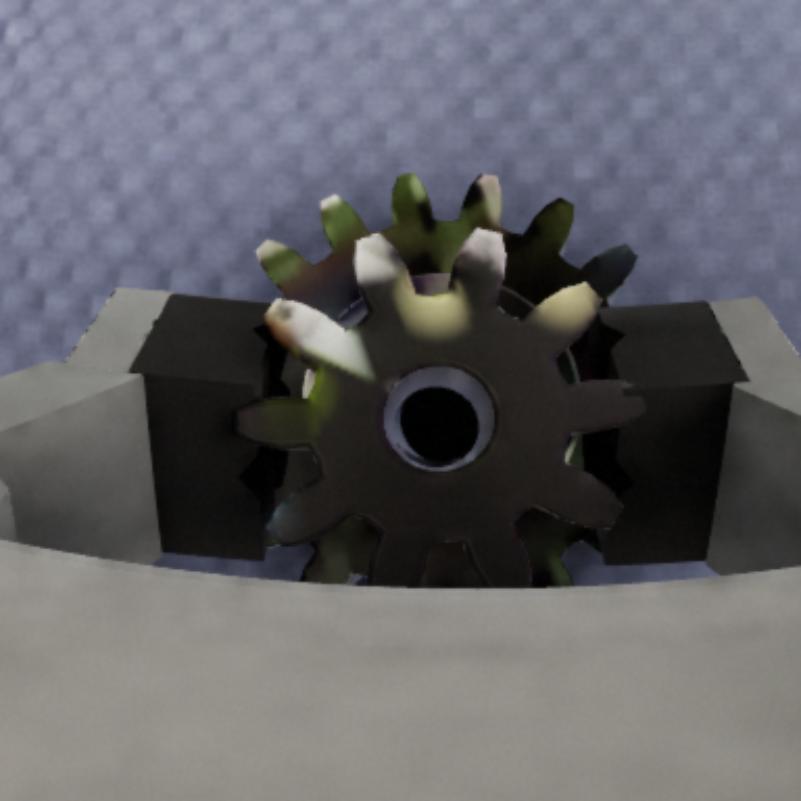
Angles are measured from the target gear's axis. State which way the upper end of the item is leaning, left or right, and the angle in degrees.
Right, 3 degrees

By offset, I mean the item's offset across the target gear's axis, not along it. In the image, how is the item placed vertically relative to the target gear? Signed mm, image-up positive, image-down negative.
-3 mm

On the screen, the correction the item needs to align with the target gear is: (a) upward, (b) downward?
(a) upward

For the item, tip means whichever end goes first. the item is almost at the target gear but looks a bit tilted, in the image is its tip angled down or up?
its tip is angled up.

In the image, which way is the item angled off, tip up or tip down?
Tip up
